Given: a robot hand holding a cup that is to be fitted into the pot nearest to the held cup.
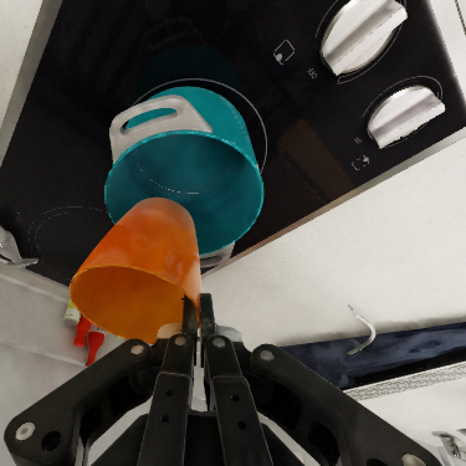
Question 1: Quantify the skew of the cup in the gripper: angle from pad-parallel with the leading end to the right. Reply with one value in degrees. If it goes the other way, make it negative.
8
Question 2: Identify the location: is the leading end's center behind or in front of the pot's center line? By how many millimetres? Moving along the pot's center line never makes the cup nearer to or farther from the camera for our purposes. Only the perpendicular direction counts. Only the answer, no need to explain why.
Behind, 14.1 mm
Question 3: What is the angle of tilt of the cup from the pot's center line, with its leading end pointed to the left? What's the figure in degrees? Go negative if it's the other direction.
-8
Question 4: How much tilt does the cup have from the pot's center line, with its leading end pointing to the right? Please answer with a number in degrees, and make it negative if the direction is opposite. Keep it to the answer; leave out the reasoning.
8
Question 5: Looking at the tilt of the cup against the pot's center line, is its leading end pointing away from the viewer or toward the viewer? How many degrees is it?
Away, 5 degrees
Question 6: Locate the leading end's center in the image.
[161, 225]
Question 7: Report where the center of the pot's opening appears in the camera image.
[181, 207]
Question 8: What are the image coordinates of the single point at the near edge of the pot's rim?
[189, 133]
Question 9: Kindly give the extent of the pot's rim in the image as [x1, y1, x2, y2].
[106, 134, 260, 255]
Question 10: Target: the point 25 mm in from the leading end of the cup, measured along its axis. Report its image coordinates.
[154, 247]
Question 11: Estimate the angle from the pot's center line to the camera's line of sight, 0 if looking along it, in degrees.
41 degrees
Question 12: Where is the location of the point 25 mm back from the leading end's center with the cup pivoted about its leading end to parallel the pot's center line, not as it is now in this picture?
[159, 250]
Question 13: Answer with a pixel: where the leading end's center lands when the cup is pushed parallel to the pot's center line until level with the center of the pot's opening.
[162, 220]
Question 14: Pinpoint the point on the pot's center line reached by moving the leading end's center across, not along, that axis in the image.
[181, 212]
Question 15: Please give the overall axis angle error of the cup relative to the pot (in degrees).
9 degrees
